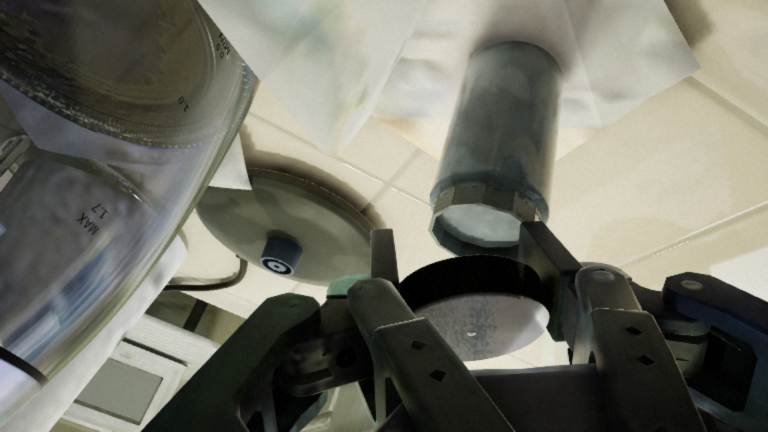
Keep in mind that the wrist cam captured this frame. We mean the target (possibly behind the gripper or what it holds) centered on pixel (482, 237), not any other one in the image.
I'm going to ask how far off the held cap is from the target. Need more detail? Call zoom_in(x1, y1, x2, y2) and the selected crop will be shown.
zoom_in(350, 90, 640, 380)
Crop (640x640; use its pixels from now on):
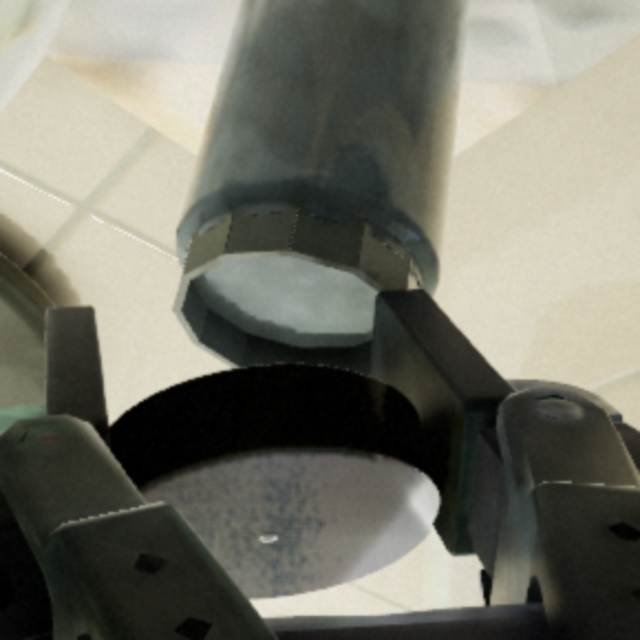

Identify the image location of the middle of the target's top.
[292, 324]

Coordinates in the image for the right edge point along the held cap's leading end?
[417, 443]

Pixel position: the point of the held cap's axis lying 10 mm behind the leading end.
[266, 520]

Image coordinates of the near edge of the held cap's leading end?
[268, 362]

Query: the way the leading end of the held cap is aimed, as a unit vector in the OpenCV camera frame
[-0.04, -0.79, 0.62]

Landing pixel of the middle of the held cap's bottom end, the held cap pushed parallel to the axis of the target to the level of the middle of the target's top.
[288, 284]

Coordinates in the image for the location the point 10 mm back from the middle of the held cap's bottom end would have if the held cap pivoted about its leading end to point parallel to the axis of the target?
[242, 519]

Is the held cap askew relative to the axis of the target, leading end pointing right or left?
Left

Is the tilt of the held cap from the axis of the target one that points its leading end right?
No

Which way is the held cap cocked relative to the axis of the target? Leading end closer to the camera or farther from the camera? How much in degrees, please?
Farther, 4°

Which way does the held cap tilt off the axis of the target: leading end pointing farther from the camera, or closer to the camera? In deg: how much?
Farther, 4°

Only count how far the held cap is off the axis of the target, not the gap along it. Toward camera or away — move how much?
11 mm away from the camera.
